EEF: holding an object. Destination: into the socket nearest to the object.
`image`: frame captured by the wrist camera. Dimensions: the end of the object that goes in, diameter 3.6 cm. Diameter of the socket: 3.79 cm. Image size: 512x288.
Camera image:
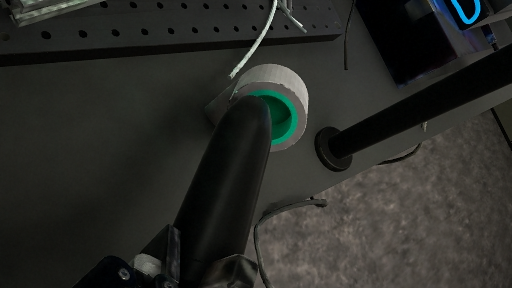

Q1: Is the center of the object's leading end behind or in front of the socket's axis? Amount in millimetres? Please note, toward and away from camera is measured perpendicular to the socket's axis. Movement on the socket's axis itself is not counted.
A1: in front, 7.2 mm
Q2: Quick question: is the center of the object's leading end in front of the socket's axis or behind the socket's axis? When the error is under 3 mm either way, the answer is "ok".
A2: in front
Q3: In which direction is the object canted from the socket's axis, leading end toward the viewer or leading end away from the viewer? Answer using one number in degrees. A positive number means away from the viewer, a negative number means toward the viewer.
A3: -10
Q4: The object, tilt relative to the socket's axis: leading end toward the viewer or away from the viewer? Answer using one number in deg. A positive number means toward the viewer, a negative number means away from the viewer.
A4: 10
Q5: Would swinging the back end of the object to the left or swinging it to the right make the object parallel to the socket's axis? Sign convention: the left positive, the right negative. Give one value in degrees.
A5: -1
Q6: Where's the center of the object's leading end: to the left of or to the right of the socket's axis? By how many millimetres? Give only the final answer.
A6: left, 11.3 mm
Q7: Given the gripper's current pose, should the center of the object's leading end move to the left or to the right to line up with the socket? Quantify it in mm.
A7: right, 11.3 mm
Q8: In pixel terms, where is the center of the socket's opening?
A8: (266,118)
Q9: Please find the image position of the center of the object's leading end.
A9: (252,108)
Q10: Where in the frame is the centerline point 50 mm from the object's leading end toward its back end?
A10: (236,155)
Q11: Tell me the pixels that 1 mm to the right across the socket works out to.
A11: 1.4
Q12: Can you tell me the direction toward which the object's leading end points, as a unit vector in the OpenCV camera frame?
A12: [0.20, -0.66, 0.73]
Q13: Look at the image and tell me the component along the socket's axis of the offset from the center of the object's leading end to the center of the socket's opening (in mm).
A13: 4.0 mm
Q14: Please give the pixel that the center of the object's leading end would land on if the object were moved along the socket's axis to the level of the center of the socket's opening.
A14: (253,105)
